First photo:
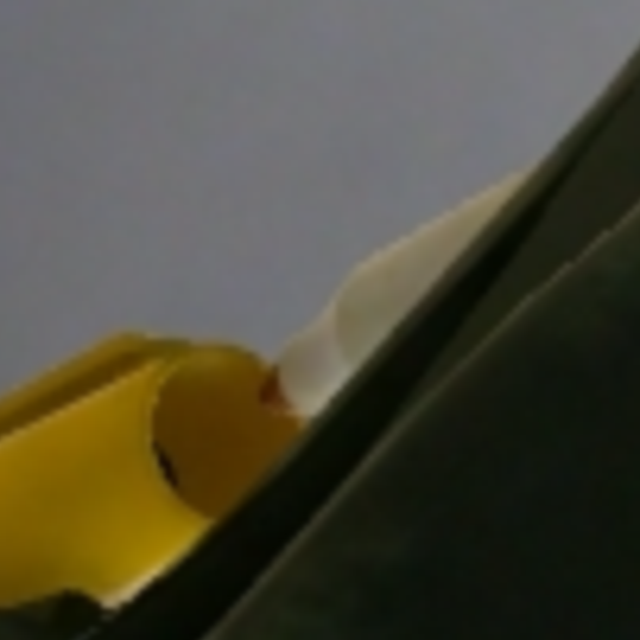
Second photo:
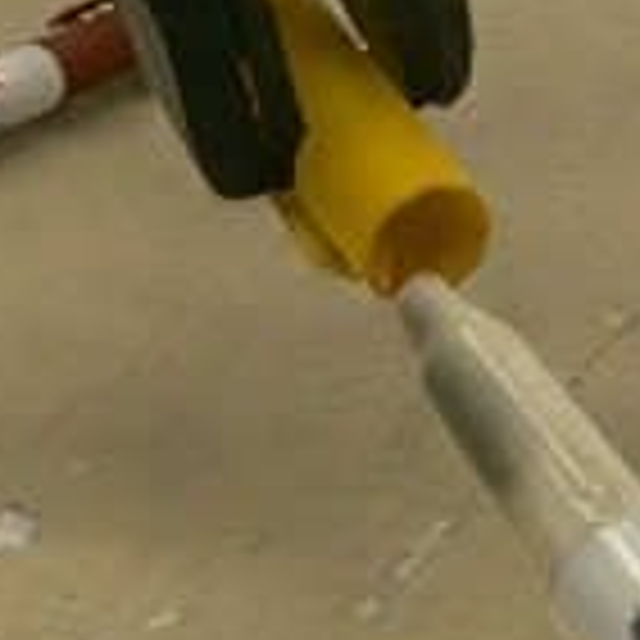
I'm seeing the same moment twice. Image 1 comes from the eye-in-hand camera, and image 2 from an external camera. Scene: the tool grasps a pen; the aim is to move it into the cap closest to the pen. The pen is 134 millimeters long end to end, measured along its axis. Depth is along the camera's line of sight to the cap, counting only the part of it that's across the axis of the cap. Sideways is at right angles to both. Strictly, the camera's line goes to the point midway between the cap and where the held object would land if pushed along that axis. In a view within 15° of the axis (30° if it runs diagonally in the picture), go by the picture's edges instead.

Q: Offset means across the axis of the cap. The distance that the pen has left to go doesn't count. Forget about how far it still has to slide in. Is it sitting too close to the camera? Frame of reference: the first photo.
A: No
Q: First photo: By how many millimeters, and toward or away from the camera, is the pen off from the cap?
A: 3 mm away from the camera.
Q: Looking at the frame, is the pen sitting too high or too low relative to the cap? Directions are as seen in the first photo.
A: Too high
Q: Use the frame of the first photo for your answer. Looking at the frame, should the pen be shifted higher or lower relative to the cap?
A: Lower
